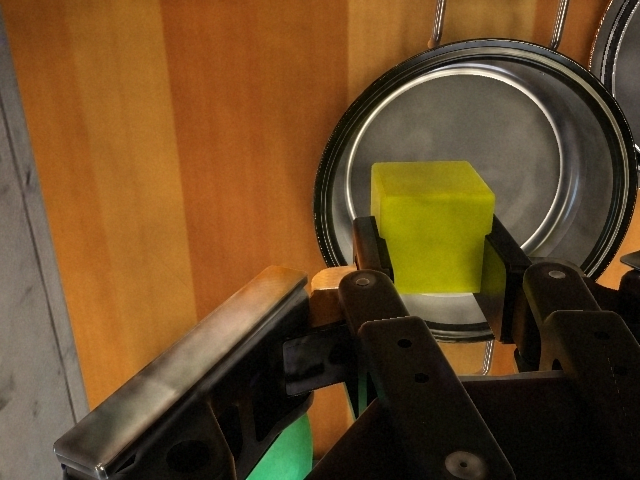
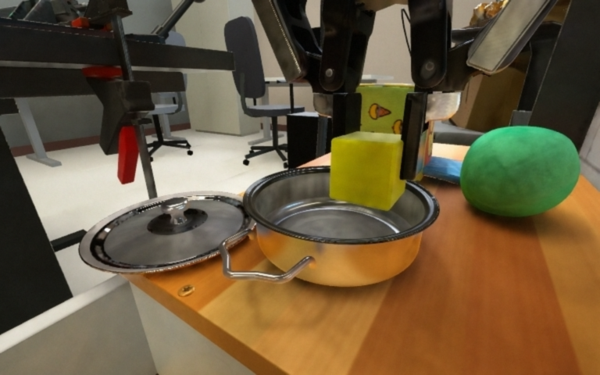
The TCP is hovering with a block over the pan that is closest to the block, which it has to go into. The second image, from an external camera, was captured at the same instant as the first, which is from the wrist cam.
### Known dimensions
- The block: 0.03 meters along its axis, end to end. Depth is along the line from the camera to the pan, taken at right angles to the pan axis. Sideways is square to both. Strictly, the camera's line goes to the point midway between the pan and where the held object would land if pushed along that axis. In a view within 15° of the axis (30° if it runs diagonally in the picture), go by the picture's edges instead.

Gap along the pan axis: 0.0023 m
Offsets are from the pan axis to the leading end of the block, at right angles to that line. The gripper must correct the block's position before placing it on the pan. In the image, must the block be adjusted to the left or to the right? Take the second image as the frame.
To the left
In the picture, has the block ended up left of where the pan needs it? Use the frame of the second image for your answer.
No
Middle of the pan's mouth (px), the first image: (473, 207)
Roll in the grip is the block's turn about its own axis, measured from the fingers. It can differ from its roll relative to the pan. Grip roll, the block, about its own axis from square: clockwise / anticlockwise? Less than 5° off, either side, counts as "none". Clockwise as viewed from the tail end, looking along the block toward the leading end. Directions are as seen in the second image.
none
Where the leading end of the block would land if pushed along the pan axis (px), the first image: (416, 203)
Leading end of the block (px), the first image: (417, 206)
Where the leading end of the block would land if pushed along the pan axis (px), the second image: (367, 199)
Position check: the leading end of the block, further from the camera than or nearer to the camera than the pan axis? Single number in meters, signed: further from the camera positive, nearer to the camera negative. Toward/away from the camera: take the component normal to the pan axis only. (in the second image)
-0.0082
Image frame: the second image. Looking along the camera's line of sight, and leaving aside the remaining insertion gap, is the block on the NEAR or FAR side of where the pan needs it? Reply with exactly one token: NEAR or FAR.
NEAR
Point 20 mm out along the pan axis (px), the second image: (338, 155)
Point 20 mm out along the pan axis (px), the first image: (490, 232)
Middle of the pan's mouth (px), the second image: (336, 191)
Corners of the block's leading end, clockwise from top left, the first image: (371, 161), (469, 159), (461, 247), (369, 249)
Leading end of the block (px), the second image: (367, 195)
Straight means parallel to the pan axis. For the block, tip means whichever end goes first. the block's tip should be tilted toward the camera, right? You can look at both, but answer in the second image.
no
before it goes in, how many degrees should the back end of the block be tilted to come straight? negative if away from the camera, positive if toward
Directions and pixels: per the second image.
+2°
